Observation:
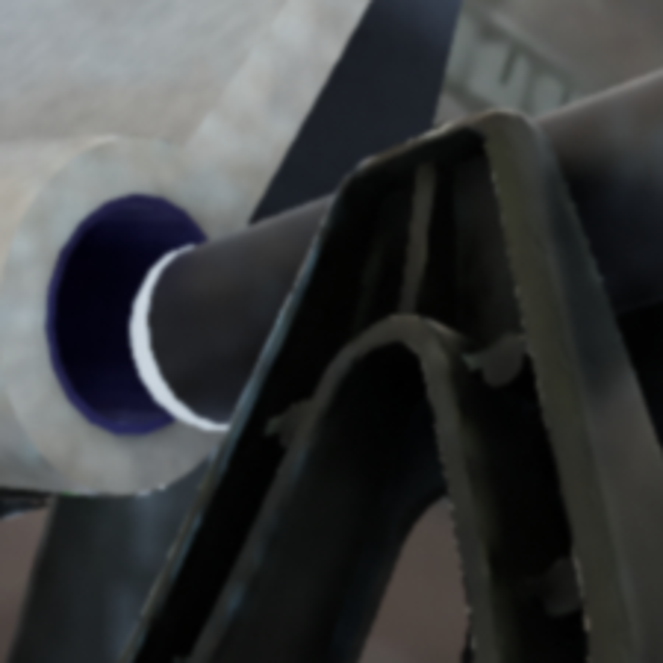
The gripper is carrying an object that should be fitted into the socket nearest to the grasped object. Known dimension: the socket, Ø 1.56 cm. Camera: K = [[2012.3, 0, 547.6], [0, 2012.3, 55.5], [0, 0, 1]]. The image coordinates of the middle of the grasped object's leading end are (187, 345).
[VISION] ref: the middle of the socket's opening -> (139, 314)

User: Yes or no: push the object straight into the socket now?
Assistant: No. Swing the object's rear end 14 deg down in the image and 4 deg away from the camera, pivoting on its leading end. Shift the object 2.1 mm up in the image. Then guide it straight in.
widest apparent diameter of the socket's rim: 219 px
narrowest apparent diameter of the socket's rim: 161 px
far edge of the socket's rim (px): (217, 316)
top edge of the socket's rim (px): (145, 204)
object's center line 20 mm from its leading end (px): (387, 277)
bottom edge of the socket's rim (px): (133, 425)
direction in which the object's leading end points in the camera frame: [-0.75, 0.30, 0.58]
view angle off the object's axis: 42 deg
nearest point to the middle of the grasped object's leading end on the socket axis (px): (182, 314)
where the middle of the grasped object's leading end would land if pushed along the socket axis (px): (143, 344)
